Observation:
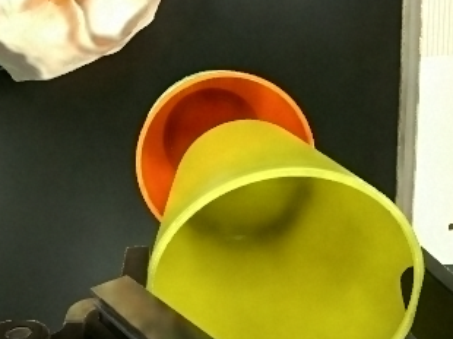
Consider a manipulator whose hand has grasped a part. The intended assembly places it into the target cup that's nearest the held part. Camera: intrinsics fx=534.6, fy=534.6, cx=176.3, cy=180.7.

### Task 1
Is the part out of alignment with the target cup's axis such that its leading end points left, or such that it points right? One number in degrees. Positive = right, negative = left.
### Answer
-1
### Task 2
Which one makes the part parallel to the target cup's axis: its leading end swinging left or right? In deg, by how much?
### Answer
right, 1°
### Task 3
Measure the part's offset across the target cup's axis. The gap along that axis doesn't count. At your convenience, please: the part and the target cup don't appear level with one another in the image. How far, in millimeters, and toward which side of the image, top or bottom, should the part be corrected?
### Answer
Toward the top, 6.5 mm
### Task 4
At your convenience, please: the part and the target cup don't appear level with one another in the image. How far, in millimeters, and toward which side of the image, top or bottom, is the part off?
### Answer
Toward the bottom, 6.5 mm
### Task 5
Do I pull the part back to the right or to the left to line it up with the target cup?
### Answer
left
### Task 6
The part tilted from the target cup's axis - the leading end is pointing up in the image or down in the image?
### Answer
up
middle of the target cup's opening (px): [225, 163]
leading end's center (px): [242, 181]
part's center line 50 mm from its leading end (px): [263, 239]
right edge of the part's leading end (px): [303, 181]
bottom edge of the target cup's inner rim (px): [224, 244]
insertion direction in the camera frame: [-0.01, -0.22, 0.98]
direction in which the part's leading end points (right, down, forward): [-0.02, -0.39, 0.92]
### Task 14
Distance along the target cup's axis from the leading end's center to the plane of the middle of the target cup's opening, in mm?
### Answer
Unclear from nearly end-on: probably 0 to 21 mm. A side view would settle it.
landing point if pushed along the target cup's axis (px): [240, 177]
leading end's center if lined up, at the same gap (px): [227, 166]
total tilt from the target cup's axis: 10°
